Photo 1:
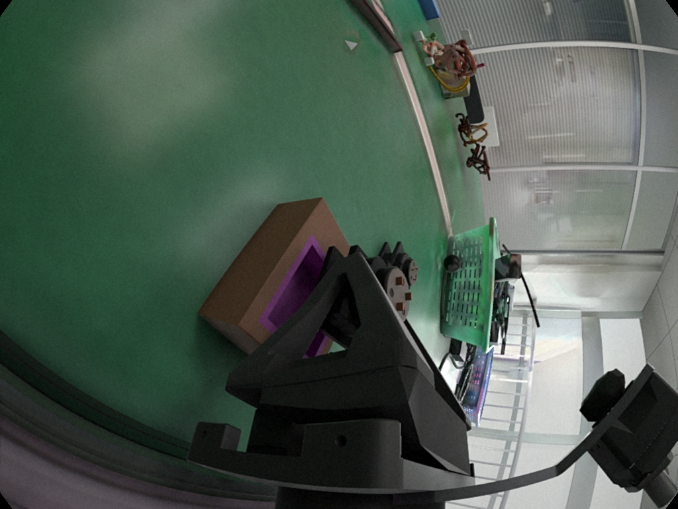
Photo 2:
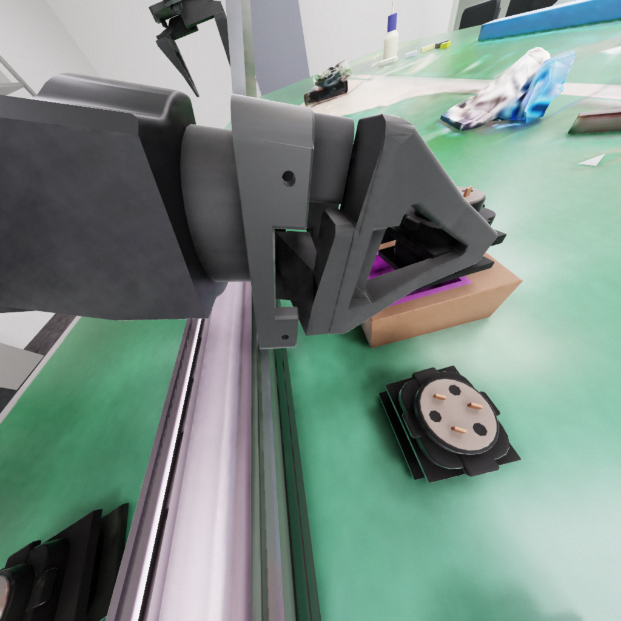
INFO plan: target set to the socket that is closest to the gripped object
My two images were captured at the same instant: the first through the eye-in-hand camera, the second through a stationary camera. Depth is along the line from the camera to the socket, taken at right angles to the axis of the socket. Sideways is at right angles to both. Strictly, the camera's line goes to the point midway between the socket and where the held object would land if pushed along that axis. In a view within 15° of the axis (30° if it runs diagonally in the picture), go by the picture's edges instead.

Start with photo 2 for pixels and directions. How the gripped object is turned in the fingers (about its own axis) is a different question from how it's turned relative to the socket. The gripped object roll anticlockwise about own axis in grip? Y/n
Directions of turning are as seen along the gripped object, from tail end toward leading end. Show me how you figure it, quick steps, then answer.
Across its leading end, its midline runs from (407, 246) to (454, 279)
Square in the fingers, that would run from (410, 246) to (451, 280)
So it's rolled about 6° anticlockwise
So: Yes

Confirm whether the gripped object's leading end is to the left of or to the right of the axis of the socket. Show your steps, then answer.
Leading end at (428, 260), socket at (405, 269)
Gap along the axis ≈ 9.4 mm
Pushed straight in, it lands at (424, 272)
Its miss has a component of 19.8 px to the right
Scale that way ≈ 1.69 px/mm
Offset = 19.8 / 1.69 = 11.7 mm
So: Right

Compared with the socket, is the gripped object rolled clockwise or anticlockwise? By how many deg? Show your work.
Across its leading end, its midline runs from (407, 246) to (454, 279)
Matched to the socket, that would run from (410, 246) to (451, 280)
So it's rolled about 6° anticlockwise
So: 6° anticlockwise

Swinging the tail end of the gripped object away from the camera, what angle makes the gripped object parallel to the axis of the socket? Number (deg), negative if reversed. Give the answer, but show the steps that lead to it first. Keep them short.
Leading end at (428, 260)
10 mm back along its center line: (433, 245)
If it were straight, that would be at (432, 247)
The difference has a component of 1.9 px further from the camera
At about 1.13 px/mm, that's 1.9 / 1.13 = 1.7 mm
Its tail end leans asin(1.7 / 10) = 10° that way, so its leading end points nearer to the camera
So: -10

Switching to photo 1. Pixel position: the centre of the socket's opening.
(312, 304)

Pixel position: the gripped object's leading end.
(339, 300)

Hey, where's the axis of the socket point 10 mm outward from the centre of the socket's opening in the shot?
(327, 306)

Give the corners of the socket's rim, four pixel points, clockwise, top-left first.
(312, 244), (344, 294), (312, 360), (267, 318)

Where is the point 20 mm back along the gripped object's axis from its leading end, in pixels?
(371, 297)

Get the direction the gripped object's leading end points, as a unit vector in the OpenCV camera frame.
[-0.80, 0.16, 0.57]

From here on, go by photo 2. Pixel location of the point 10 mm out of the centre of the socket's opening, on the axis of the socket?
(407, 257)

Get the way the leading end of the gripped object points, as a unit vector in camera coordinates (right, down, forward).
[0.15, 0.70, 0.70]

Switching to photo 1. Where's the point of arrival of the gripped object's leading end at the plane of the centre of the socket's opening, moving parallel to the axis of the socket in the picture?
(325, 299)
